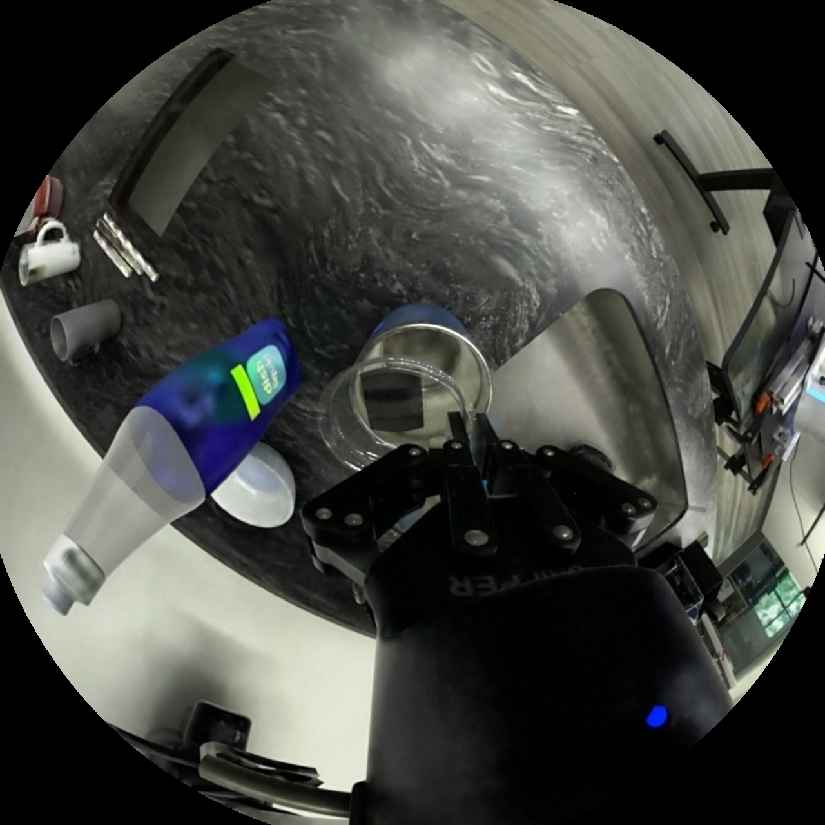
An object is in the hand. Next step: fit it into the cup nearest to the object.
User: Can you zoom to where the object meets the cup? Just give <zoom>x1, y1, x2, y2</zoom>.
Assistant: <zoom>320, 220, 640, 540</zoom>
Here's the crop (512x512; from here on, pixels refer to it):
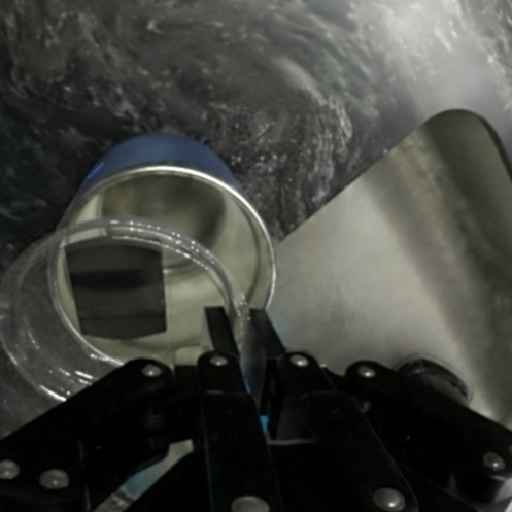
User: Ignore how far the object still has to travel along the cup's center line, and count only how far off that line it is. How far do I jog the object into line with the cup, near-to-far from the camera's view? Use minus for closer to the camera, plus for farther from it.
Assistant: -8.6 mm
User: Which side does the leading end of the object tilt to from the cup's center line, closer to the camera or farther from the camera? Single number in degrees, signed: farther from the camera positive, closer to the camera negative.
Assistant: -10
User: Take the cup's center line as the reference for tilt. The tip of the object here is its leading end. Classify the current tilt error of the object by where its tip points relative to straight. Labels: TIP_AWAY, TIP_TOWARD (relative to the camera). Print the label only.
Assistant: TIP_TOWARD
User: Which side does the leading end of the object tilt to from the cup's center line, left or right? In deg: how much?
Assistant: 0°
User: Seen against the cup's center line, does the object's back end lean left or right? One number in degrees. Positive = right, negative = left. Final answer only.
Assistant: 0
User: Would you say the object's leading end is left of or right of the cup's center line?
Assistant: left
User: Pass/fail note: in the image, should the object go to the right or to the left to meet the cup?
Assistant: To the right
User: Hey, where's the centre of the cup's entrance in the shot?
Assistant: (162, 280)
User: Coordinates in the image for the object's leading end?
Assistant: (123, 310)
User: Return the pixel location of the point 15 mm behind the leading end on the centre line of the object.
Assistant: (121, 336)
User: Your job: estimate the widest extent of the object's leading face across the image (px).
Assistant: 212 px
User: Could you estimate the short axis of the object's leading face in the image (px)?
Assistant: 168 px
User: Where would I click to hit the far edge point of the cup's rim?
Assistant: (156, 370)
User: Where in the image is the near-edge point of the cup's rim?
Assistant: (169, 173)
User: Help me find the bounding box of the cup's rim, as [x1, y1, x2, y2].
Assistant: [55, 173, 269, 370]
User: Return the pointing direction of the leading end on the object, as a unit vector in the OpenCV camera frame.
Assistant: [0.03, -0.62, 0.79]
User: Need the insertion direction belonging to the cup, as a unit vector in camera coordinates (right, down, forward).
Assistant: [0.01, -0.47, 0.88]
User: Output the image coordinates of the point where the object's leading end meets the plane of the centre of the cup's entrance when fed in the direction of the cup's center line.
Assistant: (125, 299)
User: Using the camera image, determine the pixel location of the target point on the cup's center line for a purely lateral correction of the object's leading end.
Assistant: (163, 291)
